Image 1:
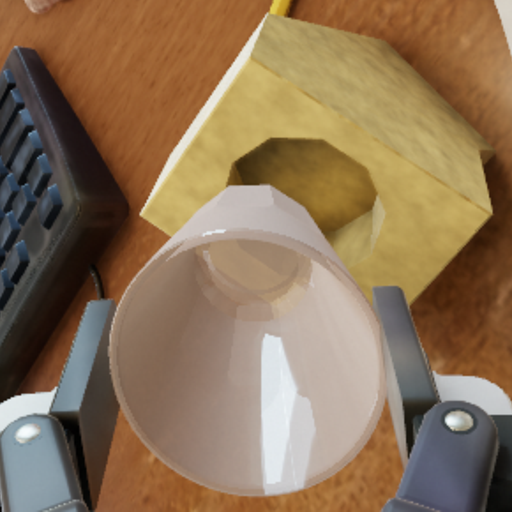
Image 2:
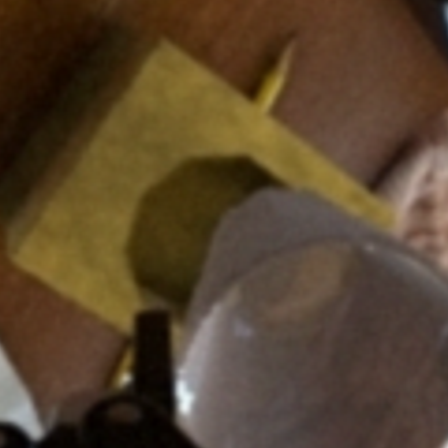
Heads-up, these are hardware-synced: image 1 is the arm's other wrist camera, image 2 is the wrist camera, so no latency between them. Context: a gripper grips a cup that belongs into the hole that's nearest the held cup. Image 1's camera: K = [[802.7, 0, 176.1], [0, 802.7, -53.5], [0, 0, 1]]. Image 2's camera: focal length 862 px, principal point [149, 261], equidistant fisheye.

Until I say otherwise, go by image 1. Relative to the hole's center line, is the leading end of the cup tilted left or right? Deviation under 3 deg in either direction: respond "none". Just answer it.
left
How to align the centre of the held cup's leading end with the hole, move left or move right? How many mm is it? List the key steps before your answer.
Leading end at [253, 243], hole at [301, 209]
Gap along the axis ≈ 16.1 mm
Pushed straight in, it lands at [262, 211]
Its miss has a component of 37.8 px left
Scale that way ≈ 3.45 px/mm
Offset = 37.8 / 3.45 = 11.0 mm
Answer: 11.0 mm right
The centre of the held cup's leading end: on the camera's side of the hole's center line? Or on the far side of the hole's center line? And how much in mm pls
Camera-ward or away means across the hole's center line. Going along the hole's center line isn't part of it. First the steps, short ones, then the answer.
Image 1: leading end at [253, 243], hole at [301, 209]
Image 2: leading end at [281, 254], hole at [218, 245]
Let g be the gap along the axis, d the offset away from image 1's camera, and s the offset to the right in image 1
s ≈ -11.0 mm
In image 1 it looks 11.9 mm out along the axis: 0.54 g + 0.84 d + 0.03 s = 11.9
In image 2 it looks 12.0 mm out along the axis: 0.34 g - 0.51 d - 0.79 s = 12.0
Solving: g = 16.1 mm, d = 4.2 mm
Answer: 4.2 mm to the far side
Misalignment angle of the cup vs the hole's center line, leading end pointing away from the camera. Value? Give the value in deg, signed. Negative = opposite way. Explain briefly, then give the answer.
If it were straight, the cup would be seen about 36° from end-on
It's seen about 25° from end-on
Its tail end leans 36 - 25 = 11° towards the camera, so its leading end points away from the camera
Answer: 11
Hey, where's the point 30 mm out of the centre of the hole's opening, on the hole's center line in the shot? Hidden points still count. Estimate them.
[289, 273]
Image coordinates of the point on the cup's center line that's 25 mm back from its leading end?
[250, 288]
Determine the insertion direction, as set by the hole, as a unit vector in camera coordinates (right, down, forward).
[0.24, -0.25, 0.94]
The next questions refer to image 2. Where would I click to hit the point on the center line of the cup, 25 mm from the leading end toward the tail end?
[300, 303]
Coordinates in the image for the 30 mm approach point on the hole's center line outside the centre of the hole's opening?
[250, 279]
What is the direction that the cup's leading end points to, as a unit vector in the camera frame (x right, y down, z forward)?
[-0.03, -0.42, 0.91]
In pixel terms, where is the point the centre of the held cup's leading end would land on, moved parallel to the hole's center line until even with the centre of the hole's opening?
[262, 238]
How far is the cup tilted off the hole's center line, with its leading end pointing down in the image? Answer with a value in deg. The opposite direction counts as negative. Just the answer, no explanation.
-9
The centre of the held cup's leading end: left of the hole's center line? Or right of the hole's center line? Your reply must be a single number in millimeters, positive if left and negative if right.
-11.6
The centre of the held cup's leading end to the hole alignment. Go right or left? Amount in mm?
11.6 mm left
